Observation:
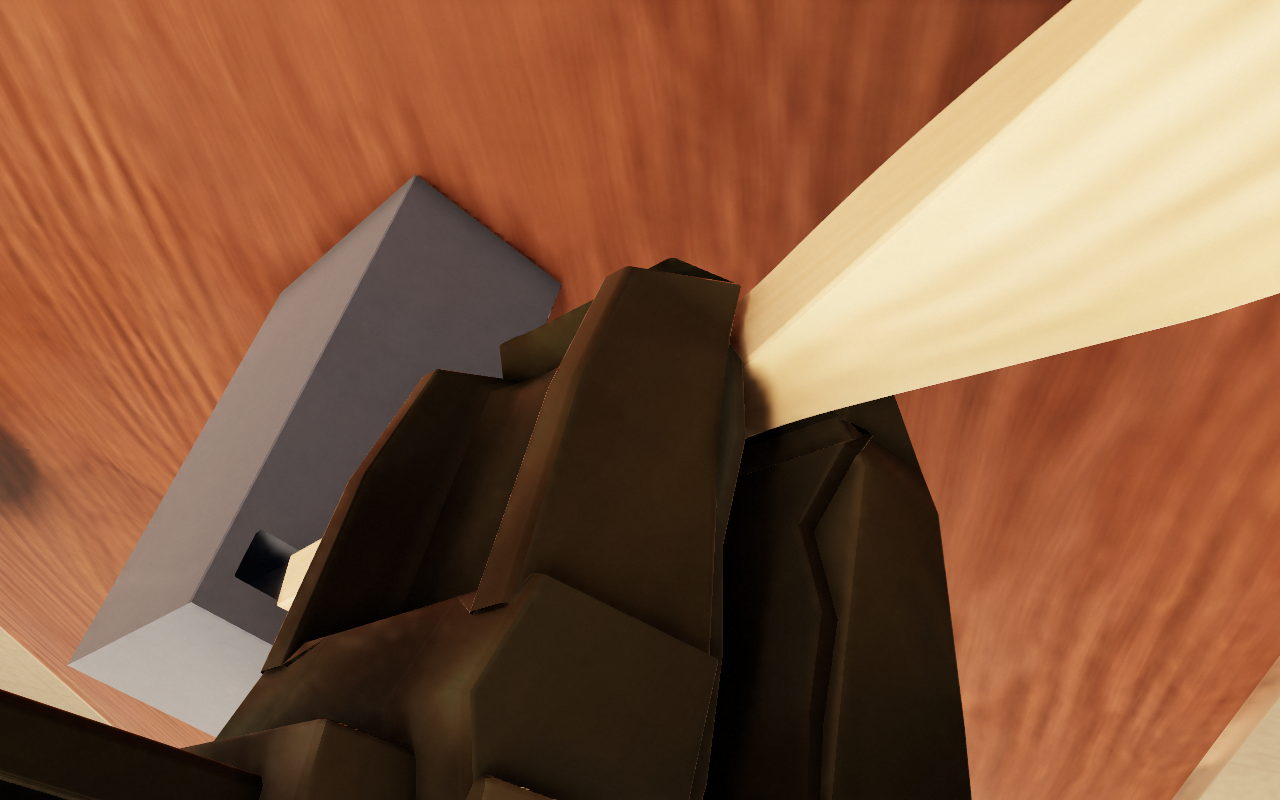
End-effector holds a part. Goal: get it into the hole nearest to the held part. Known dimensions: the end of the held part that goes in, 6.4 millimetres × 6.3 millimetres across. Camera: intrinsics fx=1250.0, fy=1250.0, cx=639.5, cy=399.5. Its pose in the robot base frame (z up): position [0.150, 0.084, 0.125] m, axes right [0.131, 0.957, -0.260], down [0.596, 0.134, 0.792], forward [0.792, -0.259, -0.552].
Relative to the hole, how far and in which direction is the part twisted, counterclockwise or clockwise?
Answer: It's twisted 9.1° counterclockwise.

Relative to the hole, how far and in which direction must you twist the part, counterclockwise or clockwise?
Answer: Twist it 9.1° clockwise.

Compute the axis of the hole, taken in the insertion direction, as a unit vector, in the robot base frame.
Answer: [0.67, -0.74, 0.00]

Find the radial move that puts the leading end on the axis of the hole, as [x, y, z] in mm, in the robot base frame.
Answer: [1.9, 1.7, -10.9]

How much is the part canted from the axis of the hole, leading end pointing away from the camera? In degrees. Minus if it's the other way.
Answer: -1.9

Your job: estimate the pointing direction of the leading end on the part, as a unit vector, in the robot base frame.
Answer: [0.67, -0.75, 0.04]

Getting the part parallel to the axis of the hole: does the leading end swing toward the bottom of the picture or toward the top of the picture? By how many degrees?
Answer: 0.9° up

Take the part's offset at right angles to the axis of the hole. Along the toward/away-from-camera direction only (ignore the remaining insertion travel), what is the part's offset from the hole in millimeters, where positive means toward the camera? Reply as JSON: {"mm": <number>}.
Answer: {"mm": 10}
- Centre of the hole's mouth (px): (270, 565)
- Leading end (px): (309, 590)
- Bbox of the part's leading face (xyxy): [274, 554, 342, 626]
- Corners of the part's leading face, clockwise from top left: (289, 554), (342, 574), (328, 626), (274, 607)
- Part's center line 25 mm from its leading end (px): (432, 530)
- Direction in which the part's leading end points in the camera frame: [-0.64, 0.32, 0.70]
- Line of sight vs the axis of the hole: 25.7°
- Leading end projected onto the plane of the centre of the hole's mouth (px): (213, 633)
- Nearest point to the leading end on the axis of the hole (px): (368, 515)
